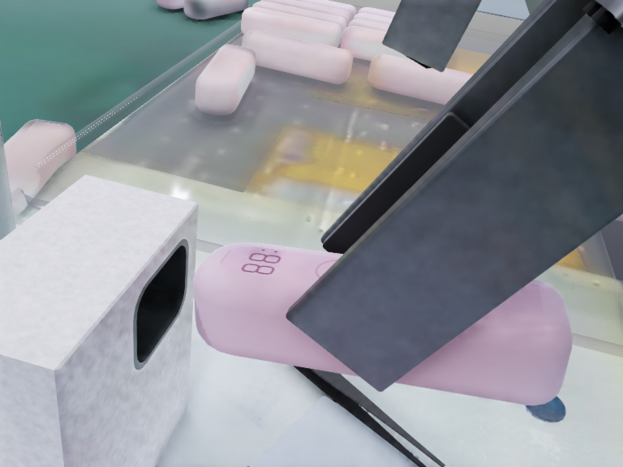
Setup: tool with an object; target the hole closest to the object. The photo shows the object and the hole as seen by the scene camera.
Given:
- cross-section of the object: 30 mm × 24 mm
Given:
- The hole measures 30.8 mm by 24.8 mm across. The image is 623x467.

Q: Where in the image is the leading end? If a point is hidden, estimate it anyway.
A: (199, 290)
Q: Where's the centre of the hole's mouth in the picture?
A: (163, 302)
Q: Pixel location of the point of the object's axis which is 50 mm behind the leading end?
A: (377, 316)
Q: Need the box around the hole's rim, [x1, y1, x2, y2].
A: [136, 246, 186, 362]
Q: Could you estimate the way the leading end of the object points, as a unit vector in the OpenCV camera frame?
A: [-0.97, -0.12, 0.19]
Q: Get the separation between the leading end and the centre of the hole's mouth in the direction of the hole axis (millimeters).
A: 8 mm
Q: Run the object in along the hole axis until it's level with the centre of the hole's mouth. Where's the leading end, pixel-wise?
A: (173, 283)
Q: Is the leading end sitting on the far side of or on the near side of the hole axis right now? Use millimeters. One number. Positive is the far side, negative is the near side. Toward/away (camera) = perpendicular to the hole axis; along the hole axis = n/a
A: 4
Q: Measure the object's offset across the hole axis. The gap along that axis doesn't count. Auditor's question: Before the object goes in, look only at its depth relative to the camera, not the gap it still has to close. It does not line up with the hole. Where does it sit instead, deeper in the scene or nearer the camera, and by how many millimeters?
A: Deeper in the scene, 4 mm
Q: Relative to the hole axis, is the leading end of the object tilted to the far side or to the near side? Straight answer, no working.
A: far side
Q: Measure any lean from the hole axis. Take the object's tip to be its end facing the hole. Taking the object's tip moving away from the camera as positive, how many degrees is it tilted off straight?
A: 5°
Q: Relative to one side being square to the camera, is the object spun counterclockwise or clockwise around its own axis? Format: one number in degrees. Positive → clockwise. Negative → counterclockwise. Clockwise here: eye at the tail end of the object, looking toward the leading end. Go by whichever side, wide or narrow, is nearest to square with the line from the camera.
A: -33
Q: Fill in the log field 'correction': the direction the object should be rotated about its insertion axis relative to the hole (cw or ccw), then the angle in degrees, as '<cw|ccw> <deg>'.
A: ccw 5
